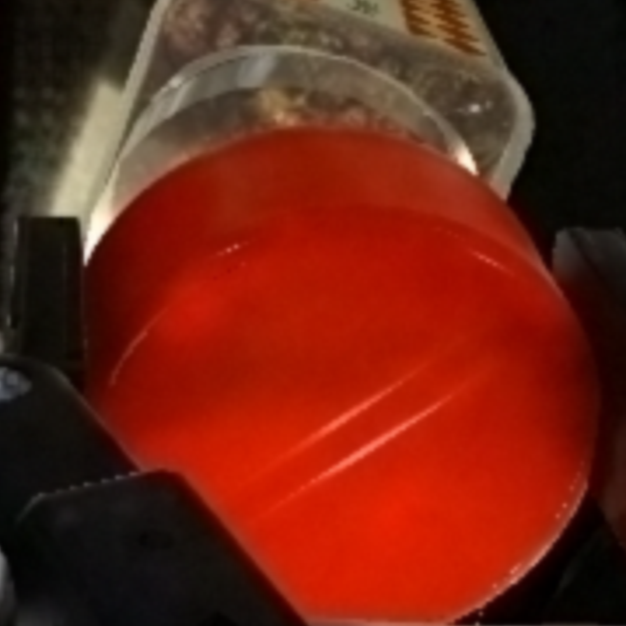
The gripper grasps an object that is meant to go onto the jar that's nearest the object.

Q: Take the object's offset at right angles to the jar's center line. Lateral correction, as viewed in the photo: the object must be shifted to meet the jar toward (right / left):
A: Left
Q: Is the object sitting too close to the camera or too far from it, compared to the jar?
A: Too far
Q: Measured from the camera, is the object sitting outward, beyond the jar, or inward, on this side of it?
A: Outward
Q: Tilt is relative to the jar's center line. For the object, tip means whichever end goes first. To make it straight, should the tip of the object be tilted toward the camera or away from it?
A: The tip should be tilted 7° away from the camera.
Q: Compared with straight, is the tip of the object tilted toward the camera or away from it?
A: The tip is tilted 7° toward the camera.
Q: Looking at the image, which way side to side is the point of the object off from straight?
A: Left
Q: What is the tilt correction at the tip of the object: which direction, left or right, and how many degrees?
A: Right, 11°
